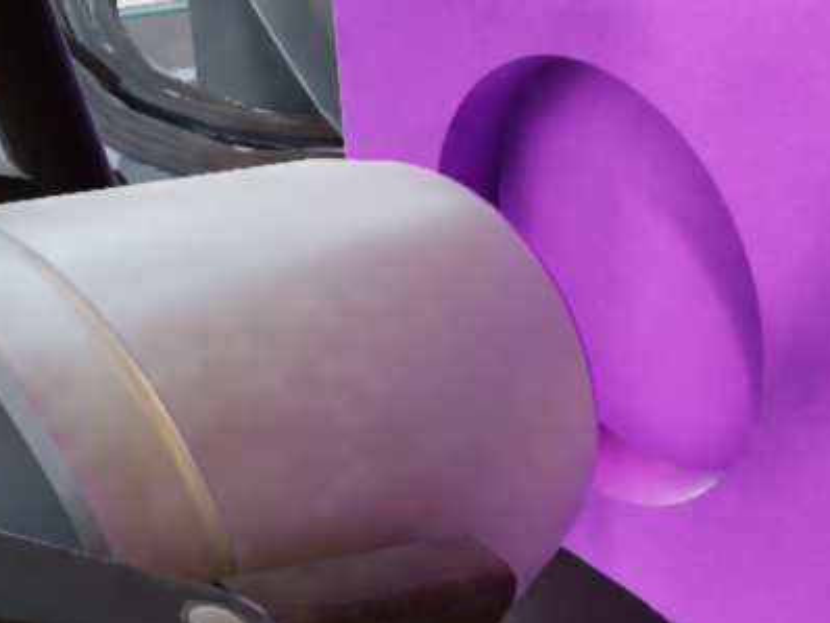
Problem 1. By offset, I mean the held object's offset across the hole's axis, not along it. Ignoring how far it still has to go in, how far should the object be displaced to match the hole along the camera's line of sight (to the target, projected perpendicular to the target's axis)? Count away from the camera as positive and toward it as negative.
-2.0 mm

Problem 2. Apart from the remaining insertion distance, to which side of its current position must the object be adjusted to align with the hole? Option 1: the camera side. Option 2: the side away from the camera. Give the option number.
1

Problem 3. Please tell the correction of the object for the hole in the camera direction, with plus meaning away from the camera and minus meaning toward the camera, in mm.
-2.0 mm

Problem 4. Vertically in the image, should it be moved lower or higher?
Higher

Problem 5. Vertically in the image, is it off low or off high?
Low

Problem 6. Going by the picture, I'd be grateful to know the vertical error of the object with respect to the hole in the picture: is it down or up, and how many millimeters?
Down, 2.2 mm

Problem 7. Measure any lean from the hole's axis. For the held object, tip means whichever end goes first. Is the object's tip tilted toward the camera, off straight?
No.
